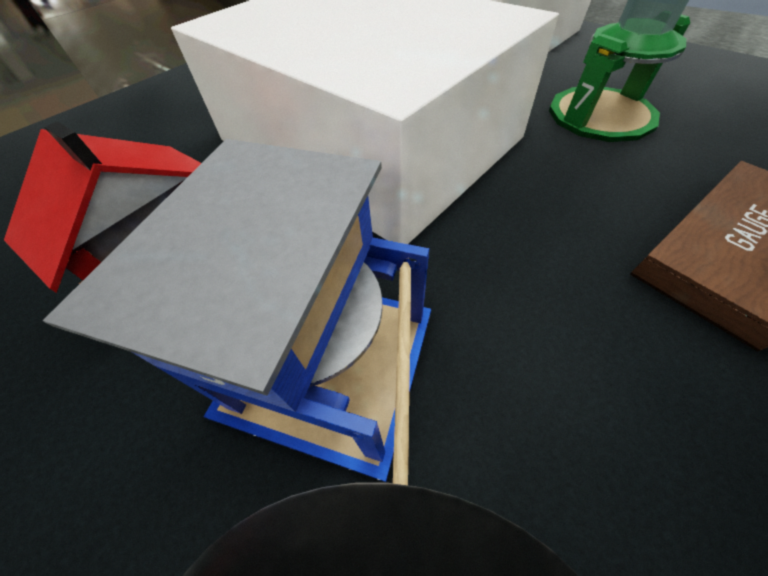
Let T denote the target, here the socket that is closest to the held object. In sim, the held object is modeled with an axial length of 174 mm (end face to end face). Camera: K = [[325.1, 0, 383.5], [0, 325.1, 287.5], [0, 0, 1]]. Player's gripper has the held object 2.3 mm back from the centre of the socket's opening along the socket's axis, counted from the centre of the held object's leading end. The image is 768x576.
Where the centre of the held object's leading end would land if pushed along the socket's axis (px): [406, 260]
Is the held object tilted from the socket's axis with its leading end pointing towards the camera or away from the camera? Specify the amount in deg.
Towards, 4 degrees
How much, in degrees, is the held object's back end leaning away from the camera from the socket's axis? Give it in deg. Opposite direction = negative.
+4
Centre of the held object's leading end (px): [405, 262]
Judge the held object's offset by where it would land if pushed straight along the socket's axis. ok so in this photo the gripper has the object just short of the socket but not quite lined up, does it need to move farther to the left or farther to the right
farther to the right
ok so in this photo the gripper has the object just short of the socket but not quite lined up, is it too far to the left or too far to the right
too far to the left
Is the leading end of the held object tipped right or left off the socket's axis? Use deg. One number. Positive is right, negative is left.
-15
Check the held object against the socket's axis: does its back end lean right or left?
Right
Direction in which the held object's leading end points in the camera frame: [0.05, -0.89, 0.45]
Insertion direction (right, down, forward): [0.29, -0.80, 0.52]
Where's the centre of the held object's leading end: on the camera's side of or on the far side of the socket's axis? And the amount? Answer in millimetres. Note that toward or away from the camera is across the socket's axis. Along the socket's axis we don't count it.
Camera's side, 1.8 mm
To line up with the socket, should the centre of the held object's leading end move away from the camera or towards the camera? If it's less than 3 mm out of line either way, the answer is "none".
none
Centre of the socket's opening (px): [411, 263]
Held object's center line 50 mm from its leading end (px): [404, 328]
